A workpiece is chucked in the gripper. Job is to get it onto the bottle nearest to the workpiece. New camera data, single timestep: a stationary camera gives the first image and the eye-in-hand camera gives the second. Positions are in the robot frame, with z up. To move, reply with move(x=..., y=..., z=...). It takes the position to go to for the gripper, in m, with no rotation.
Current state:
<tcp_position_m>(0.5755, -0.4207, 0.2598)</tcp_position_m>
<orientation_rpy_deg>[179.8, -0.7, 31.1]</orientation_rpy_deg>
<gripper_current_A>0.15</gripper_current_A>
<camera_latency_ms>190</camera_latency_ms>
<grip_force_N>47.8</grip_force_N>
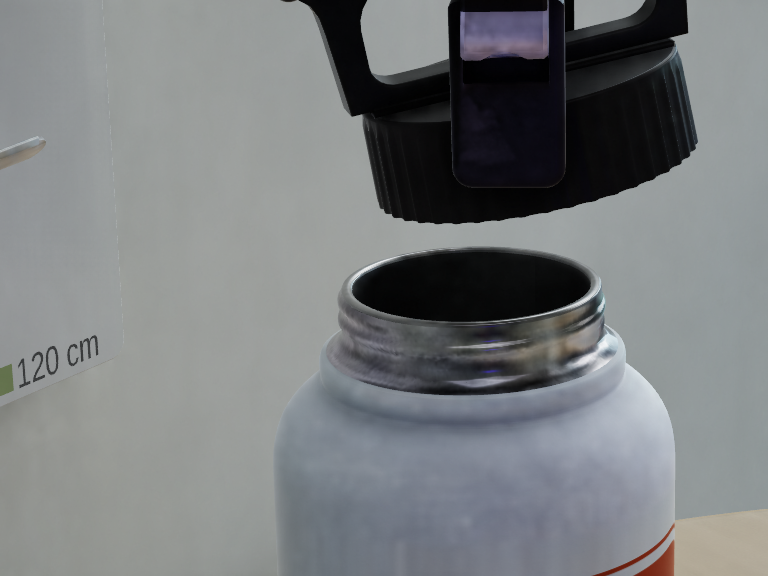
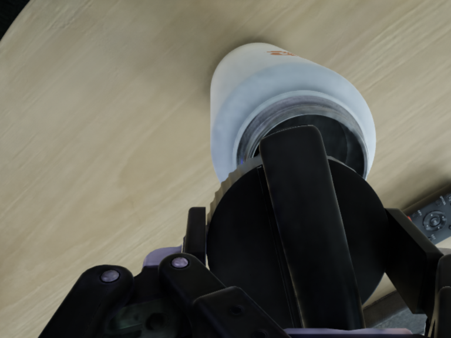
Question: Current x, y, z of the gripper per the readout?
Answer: (0.5755, -0.4207, 0.2598)
